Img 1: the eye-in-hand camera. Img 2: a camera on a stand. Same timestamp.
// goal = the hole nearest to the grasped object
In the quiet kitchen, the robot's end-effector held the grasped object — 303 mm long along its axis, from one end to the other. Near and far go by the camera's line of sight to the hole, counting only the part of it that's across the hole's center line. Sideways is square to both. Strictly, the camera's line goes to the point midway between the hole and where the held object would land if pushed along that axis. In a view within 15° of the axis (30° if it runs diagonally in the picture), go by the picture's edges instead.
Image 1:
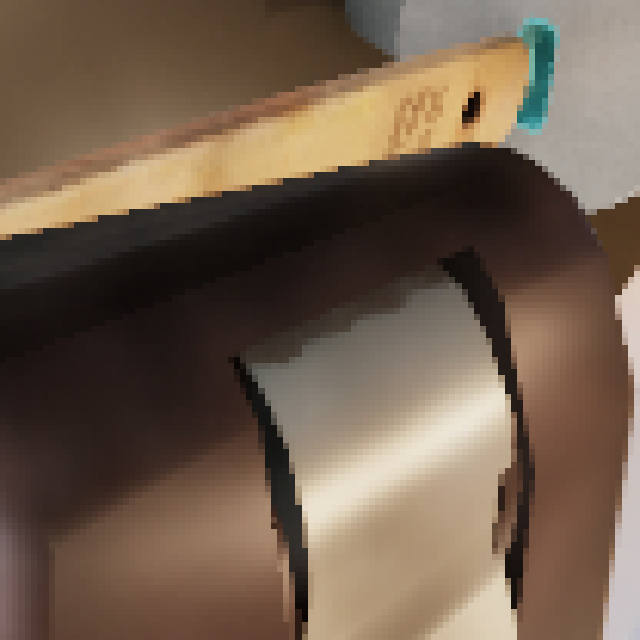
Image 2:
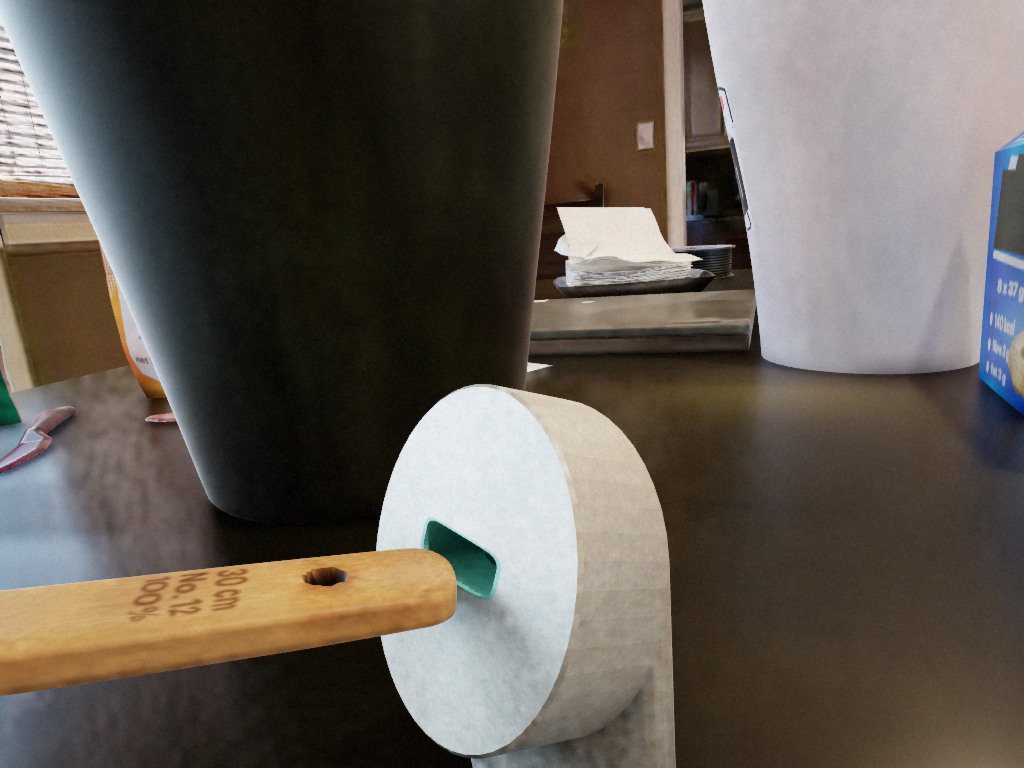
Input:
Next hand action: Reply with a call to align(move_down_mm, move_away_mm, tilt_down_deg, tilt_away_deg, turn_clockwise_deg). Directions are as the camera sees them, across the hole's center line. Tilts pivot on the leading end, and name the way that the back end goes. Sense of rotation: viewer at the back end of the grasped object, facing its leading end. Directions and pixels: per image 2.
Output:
align(-3.8, 0.9, -6, -18, 0)
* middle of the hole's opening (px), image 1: (531, 75)
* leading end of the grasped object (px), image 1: (511, 84)
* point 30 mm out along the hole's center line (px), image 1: (472, 158)
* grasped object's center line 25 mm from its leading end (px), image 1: (443, 109)
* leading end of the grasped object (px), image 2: (449, 581)
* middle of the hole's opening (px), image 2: (456, 558)
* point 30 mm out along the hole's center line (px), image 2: (285, 557)
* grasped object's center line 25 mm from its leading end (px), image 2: (293, 600)
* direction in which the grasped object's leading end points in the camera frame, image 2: [0.93, -0.01, 0.36]
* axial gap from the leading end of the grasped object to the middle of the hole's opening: 0.002 m
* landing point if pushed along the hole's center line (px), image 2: (459, 581)
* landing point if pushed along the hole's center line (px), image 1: (514, 79)
